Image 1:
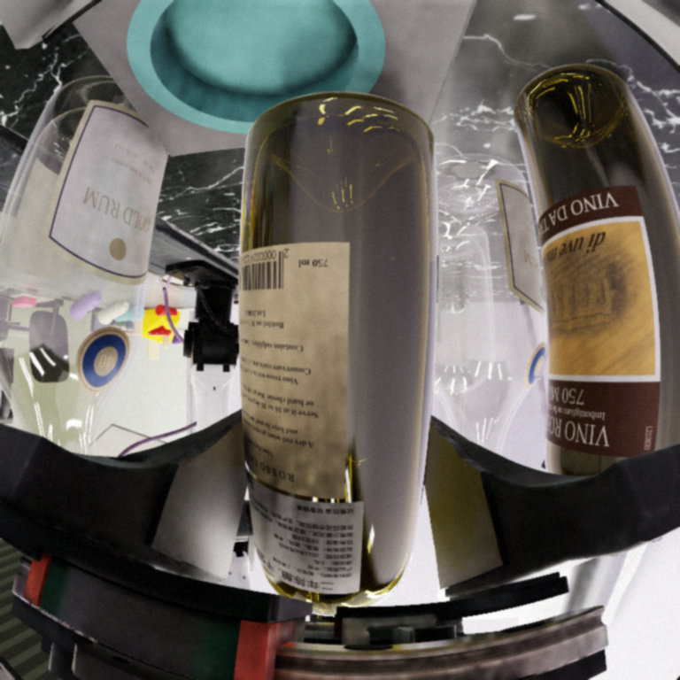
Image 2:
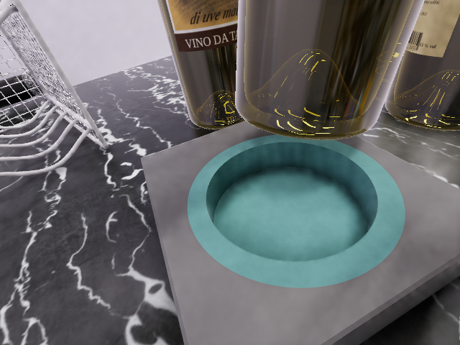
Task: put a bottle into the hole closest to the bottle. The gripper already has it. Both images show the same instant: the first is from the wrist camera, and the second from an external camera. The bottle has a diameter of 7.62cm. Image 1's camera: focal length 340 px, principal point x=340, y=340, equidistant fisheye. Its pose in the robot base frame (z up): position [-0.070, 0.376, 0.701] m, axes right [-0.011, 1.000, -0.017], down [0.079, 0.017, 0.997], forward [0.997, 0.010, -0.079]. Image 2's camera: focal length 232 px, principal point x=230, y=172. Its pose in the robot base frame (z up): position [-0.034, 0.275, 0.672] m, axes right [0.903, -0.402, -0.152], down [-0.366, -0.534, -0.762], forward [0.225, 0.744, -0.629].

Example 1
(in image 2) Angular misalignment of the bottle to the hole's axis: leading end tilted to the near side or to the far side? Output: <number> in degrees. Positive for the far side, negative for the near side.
-6.5

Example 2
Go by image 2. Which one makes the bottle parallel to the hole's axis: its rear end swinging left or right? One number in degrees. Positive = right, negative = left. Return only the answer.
-8.4

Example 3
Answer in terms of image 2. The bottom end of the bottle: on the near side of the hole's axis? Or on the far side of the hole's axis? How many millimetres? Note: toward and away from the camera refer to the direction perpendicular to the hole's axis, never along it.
46.2 mm to the far side

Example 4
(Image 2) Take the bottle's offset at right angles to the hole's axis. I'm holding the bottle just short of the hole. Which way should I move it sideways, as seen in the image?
Left.

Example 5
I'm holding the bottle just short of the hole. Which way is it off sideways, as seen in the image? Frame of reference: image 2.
Right.
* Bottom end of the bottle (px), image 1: x=340, y=137
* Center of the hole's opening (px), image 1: x=251, y=60
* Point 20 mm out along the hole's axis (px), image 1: x=242, y=94
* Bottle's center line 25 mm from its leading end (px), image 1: x=339, y=191
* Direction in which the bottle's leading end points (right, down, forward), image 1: [0.02, -0.99, -0.11]
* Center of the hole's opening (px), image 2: x=284, y=186
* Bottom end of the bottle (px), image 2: x=300, y=113
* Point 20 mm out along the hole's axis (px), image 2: x=284, y=152
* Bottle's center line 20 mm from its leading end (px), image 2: x=307, y=76
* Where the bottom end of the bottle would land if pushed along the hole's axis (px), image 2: x=299, y=135
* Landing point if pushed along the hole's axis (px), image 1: x=341, y=112

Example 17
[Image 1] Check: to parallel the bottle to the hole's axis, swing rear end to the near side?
Yes

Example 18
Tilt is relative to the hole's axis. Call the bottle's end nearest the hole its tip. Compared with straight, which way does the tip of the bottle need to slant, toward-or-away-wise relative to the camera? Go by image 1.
Away from the camera

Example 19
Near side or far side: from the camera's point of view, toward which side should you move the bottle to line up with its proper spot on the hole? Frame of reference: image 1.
Near side

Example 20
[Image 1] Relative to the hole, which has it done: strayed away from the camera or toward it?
away
